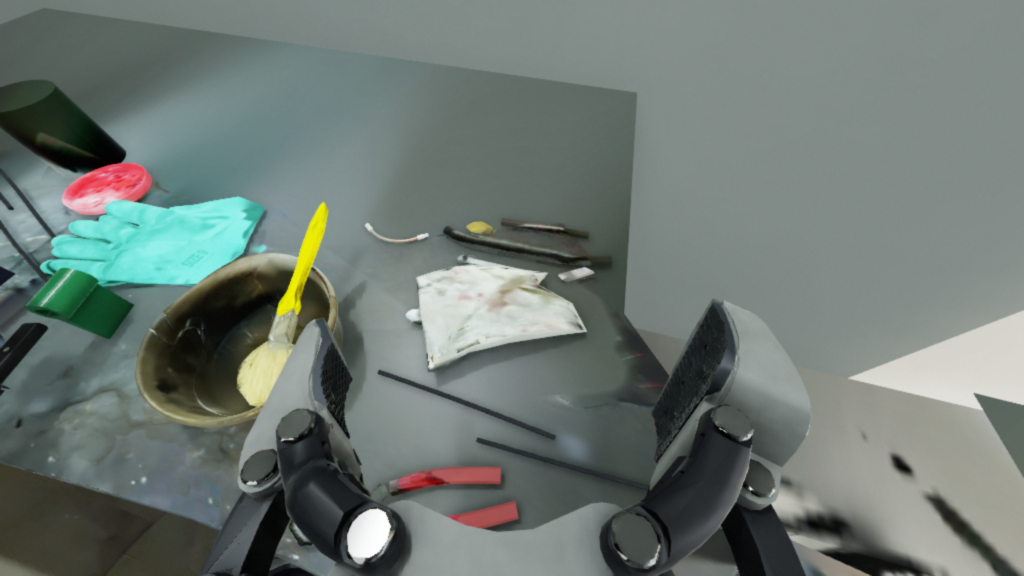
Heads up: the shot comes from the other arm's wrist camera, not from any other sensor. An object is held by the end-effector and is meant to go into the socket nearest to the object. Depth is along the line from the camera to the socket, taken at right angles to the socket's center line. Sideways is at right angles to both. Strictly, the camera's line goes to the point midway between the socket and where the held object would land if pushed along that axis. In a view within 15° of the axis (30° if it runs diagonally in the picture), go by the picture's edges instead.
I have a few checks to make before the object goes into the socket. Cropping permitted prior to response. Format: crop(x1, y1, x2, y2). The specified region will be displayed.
crop(0, 300, 100, 400)
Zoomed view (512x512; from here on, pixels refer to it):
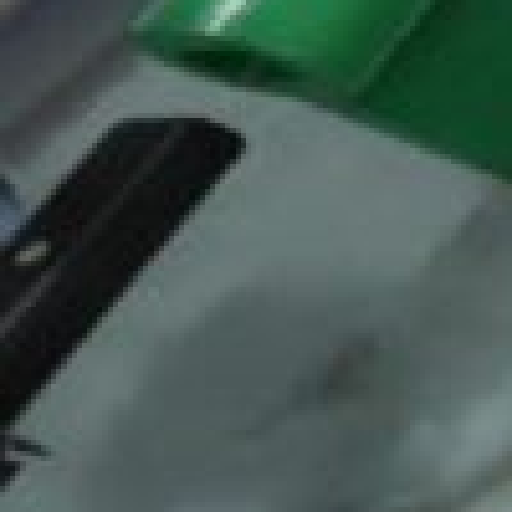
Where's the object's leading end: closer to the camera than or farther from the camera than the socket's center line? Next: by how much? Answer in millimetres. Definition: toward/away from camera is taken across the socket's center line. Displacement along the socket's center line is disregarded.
Can't tell exactly from this view: somewhere between 6.0 mm closer and 7.0 mm farther. A closer look or another angle would help.
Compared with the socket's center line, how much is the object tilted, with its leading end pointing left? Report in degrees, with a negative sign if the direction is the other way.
0
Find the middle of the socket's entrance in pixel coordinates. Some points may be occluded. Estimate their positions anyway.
(242,66)
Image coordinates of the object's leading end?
(192,122)
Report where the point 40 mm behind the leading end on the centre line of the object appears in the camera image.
(21,318)
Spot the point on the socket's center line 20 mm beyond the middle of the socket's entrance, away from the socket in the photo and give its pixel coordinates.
(164,158)
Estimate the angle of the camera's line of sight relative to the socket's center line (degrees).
74 degrees
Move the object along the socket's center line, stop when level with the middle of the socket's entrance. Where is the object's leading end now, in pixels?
(240,67)
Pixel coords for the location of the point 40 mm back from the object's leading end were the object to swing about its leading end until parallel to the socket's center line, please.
(23,319)
